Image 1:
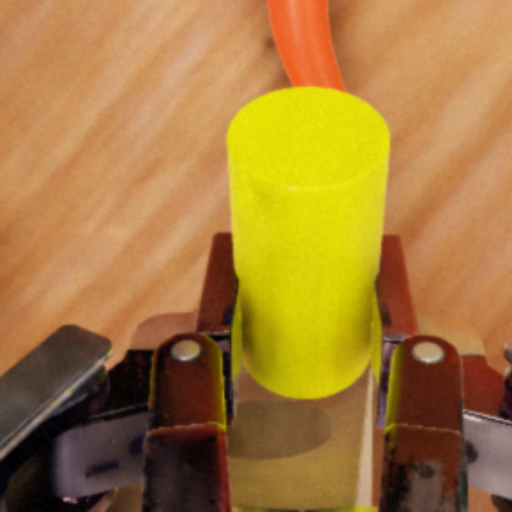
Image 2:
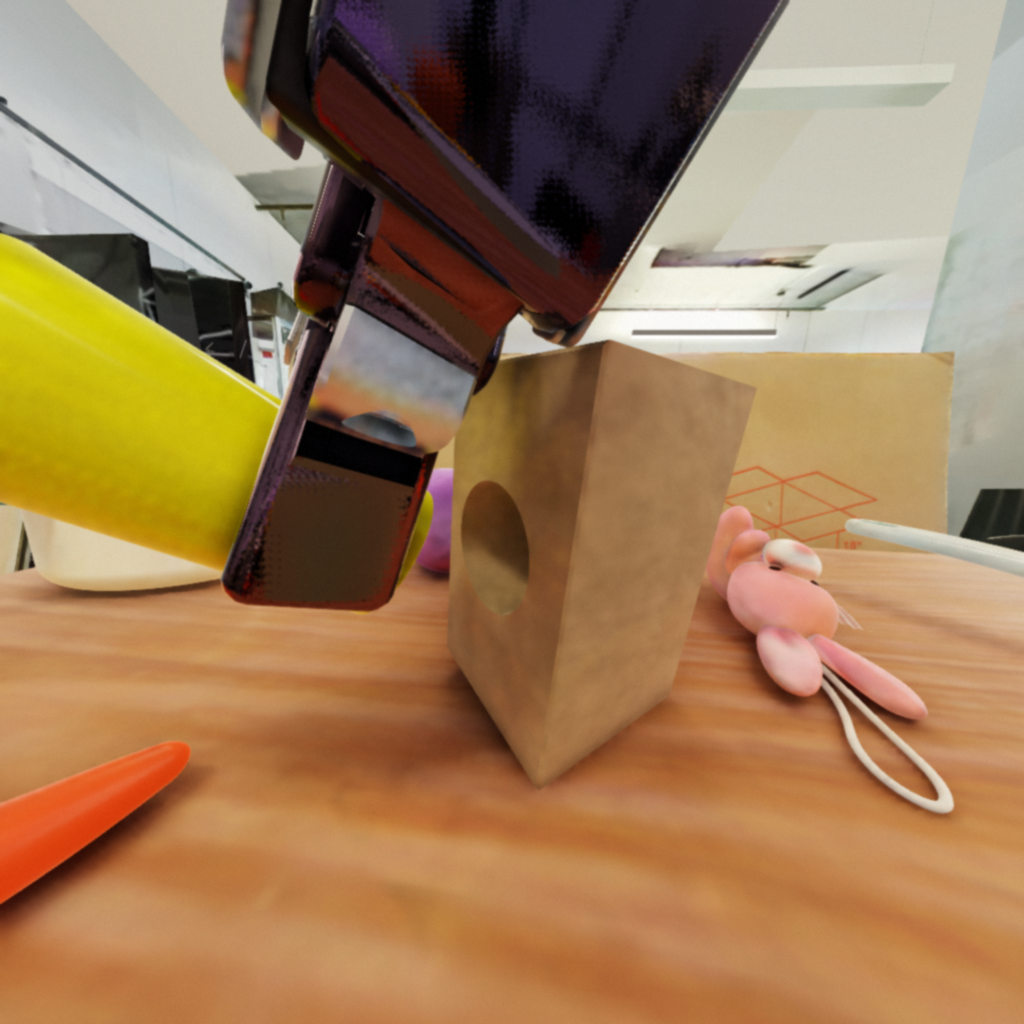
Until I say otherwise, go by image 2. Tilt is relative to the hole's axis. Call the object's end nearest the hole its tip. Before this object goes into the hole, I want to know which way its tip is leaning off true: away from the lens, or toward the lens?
Away from the lens
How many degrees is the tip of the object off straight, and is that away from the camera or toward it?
12°, away from the camera
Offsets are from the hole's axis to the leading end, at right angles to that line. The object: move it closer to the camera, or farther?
Closer
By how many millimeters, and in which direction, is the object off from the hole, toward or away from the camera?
9 mm away from the camera
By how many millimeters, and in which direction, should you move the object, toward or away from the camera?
9 mm toward the camera
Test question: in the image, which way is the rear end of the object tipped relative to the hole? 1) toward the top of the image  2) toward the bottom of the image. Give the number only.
1
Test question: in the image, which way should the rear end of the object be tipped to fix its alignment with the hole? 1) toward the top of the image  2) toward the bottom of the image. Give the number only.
2
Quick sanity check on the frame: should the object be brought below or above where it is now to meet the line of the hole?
Below
